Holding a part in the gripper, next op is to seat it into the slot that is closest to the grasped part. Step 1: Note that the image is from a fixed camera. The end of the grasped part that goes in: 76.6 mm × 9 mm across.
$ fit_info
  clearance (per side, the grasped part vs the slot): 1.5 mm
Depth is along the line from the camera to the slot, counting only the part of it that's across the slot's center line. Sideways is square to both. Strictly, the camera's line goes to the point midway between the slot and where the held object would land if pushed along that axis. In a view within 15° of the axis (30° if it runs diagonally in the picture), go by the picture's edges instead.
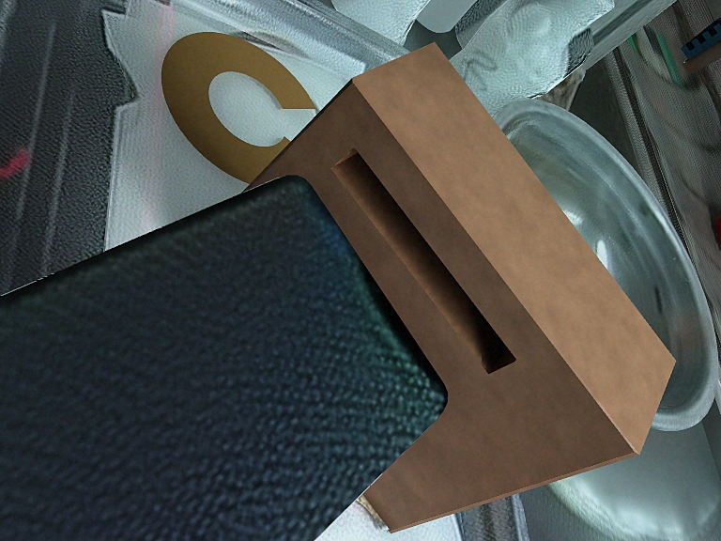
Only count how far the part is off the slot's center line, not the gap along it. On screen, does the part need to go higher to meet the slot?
No

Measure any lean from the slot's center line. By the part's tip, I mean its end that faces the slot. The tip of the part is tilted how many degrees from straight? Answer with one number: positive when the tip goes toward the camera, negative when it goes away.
+5°

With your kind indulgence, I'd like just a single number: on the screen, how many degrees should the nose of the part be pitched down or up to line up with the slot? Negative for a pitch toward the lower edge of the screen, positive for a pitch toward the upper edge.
+6°

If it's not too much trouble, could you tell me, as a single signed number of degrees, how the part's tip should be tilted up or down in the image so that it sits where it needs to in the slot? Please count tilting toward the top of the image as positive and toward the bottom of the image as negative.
+6°
